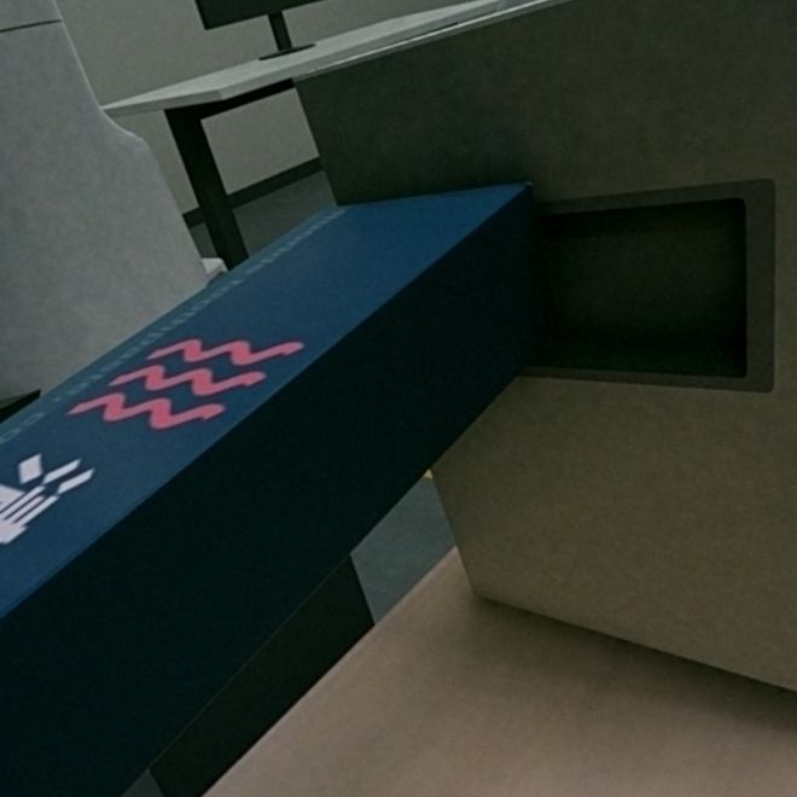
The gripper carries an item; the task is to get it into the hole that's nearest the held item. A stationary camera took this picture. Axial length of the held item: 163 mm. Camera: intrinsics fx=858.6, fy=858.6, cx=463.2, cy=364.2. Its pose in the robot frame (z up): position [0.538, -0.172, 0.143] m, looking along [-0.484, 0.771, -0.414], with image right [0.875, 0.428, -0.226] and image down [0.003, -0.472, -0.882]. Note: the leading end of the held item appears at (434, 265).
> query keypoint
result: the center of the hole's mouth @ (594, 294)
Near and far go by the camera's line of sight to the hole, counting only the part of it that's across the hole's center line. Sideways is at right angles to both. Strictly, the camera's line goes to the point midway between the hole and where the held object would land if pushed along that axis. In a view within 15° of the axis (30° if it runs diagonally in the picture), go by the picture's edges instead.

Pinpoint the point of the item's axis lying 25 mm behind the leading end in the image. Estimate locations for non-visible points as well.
(345, 334)
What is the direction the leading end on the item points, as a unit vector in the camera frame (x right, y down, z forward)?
[0.58, -0.53, 0.62]
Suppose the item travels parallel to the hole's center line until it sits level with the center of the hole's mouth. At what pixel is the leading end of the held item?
(446, 258)
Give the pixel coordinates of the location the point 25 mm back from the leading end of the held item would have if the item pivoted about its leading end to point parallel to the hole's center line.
(339, 323)
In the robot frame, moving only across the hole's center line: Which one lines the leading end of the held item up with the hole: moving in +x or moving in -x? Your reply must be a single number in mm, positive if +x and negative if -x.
+30.8
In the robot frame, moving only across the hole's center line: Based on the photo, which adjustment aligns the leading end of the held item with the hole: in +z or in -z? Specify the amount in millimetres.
-z, 5.4 mm
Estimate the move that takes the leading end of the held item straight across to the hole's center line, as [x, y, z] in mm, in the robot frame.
[30.8, -7.2, -5.4]
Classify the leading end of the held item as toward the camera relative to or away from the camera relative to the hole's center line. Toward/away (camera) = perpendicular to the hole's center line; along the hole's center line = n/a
Away
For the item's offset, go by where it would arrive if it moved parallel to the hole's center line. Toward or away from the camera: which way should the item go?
Toward the camera
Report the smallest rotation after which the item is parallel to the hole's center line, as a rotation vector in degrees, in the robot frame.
[-5, 1, -1]
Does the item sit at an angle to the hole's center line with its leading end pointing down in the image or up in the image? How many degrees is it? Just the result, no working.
Up, 5°
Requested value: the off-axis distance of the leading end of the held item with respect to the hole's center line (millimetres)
32.1 mm
